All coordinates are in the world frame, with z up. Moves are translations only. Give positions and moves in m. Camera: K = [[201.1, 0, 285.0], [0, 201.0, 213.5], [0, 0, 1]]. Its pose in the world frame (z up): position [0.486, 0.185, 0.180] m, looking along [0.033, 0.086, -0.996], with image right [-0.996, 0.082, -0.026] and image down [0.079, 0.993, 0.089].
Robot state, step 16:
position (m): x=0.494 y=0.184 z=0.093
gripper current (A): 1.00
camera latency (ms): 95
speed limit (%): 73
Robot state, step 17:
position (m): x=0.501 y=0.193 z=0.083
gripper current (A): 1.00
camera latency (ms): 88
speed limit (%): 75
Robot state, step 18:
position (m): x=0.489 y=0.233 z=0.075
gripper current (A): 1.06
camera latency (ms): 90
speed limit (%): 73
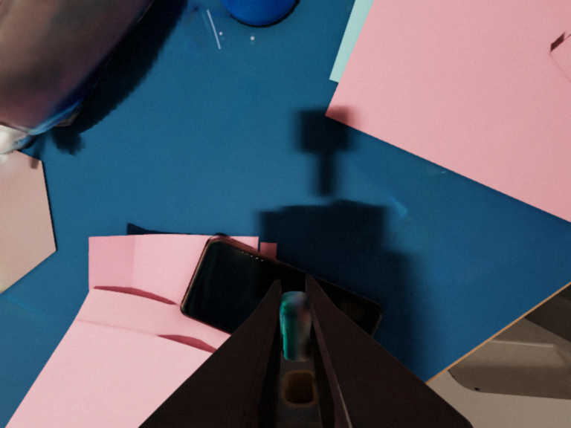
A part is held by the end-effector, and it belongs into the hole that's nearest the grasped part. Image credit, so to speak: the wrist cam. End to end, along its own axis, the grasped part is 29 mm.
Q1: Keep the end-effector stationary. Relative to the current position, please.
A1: x=0.000 y=0.000 z=0.000
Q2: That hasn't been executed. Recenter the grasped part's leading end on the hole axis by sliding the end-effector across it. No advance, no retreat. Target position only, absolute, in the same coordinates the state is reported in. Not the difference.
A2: x=0.489 y=0.233 z=0.071
